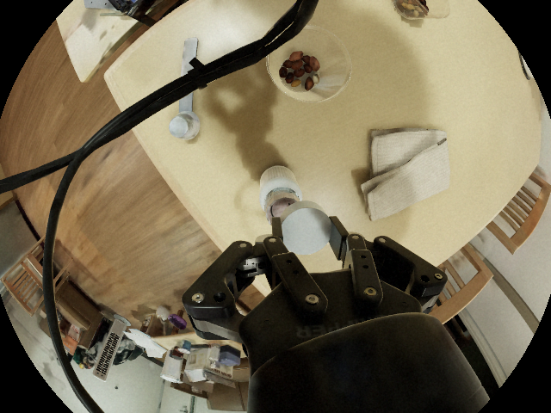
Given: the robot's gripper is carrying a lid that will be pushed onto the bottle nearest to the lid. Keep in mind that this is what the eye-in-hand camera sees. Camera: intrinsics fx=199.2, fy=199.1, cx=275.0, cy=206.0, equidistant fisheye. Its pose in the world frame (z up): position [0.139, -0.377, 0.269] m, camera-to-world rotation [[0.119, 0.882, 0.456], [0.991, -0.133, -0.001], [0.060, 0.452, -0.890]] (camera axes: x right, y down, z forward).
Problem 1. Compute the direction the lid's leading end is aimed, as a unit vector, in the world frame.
[0.12, 0.03, -0.99]
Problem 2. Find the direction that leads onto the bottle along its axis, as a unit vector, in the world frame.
[0.00, 0.00, -1.00]
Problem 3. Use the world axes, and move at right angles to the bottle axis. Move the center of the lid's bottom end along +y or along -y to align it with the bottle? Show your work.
Move right ≈ -14.6 mm, along [-0.15, 0.99, 0.00]
Move to the far side ≈ 0.5 mm, along [0.99, 0.15, 0.00]
y: -14.6 × 0.99 + 0.5 × 0.15 = -14.4 mm
So: -y
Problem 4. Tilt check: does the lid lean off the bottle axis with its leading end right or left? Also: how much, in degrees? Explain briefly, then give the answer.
Leading end at (303, 224)
10 mm back along its center line: (305, 229)
If it were straight, that would be at (305, 230)
The difference has a component of 0.1 px left
At about 1.18 px/mm, that's 0.1 / 1.18 = 0.1 mm
Its back end leans asin(0.1 / 10) = 1° that way, so its leading end points right
So: right, 1 degree
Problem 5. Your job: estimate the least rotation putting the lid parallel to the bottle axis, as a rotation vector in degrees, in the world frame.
[-2, 7, 0]
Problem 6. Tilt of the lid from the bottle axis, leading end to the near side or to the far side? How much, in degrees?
far side, 7 degrees
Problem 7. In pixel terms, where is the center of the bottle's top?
(284, 214)
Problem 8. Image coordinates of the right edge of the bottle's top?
(303, 209)
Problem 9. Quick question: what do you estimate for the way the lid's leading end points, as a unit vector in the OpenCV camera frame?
[-0.02, -0.35, 0.94]
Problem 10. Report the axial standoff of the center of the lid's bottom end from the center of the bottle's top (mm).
26.0 mm
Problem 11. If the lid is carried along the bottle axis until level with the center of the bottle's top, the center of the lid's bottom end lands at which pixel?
(298, 210)
